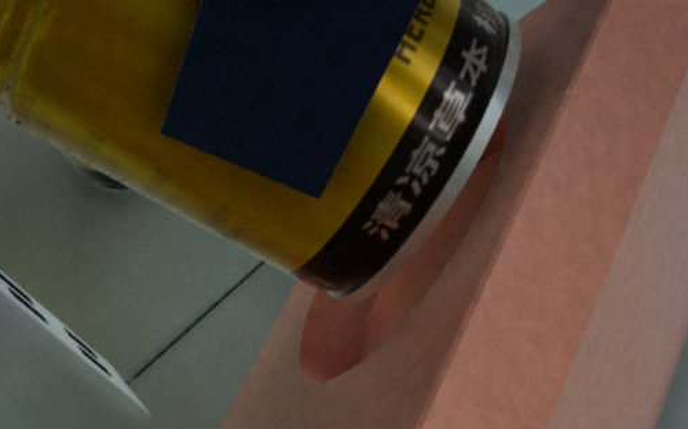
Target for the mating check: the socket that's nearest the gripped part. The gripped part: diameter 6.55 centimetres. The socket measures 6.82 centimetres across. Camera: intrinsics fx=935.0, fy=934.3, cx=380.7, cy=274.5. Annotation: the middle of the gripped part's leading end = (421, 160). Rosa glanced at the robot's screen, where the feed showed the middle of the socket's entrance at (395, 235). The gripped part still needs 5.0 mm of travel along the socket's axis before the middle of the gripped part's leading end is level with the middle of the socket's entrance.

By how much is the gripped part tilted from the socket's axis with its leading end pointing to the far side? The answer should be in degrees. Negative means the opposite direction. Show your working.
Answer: If it were straight, the gripped part would be seen about 74° from end-on
It's seen about 75° from end-on
Its back end leans 75 - 74 = 1° to the far side, so its leading end points to the near side
Final answer: -1
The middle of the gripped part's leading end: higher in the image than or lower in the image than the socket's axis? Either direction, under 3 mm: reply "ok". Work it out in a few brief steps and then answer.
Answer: Leading end at (421, 160), socket at (395, 235)
Gap along the axis ≈ 5.0 mm
Pushed straight in, it lands at (440, 174)
Its miss has a component of 75.6 px toward the top of the picture
Scale that way ≈ 4.91 px/mm
Offset = 75.6 / 4.91 = 15.4 mm
Final answer: Higher
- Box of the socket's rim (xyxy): [299, 97, 506, 381]
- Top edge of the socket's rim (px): (492, 97)
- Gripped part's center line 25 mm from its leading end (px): (314, 95)
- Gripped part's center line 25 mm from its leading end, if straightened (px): (320, 88)
